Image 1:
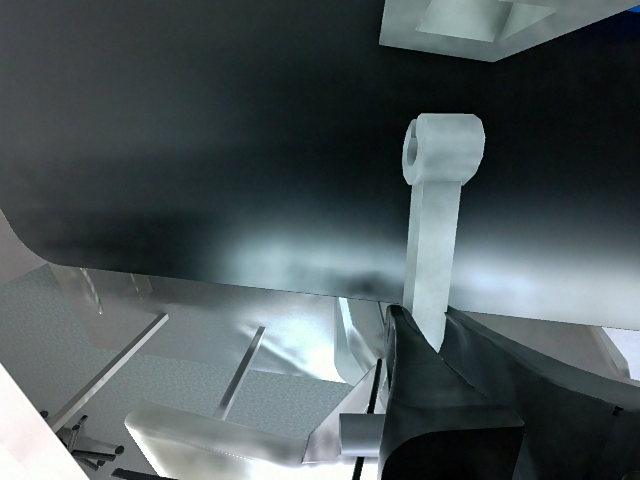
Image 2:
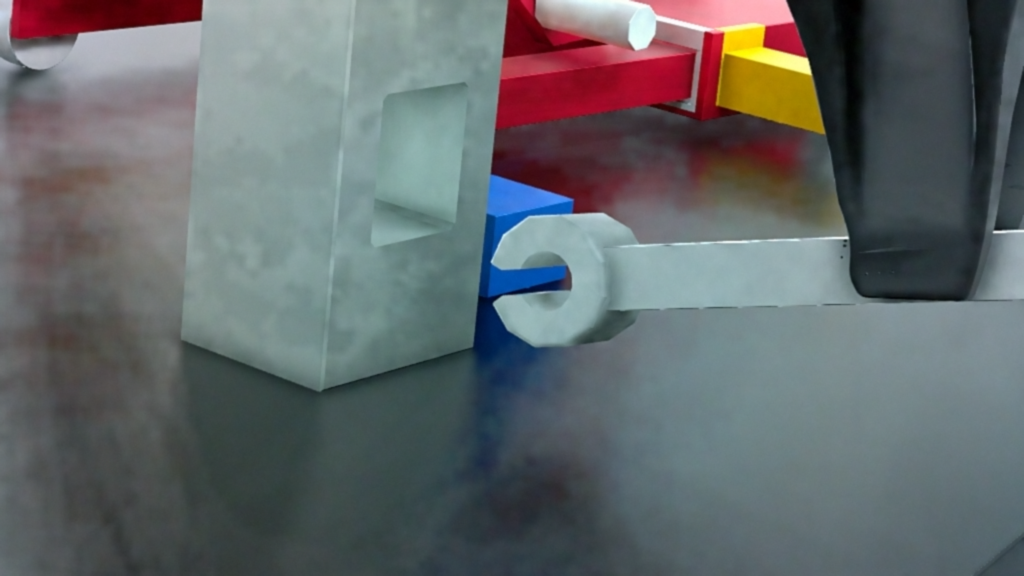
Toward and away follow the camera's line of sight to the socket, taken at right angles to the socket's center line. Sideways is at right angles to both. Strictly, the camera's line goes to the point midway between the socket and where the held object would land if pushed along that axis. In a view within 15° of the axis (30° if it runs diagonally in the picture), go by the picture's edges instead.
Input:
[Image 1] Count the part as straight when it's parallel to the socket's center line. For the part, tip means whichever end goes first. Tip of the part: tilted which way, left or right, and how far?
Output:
14° to the left

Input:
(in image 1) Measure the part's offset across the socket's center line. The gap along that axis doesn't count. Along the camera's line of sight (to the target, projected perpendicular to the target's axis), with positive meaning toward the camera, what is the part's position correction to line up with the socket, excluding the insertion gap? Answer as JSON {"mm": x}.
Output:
{"mm": 20}

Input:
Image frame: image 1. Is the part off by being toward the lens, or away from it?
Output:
Away from the lens, 20 mm.

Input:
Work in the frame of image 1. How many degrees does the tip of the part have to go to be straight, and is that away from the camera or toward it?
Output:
12°, toward the camera
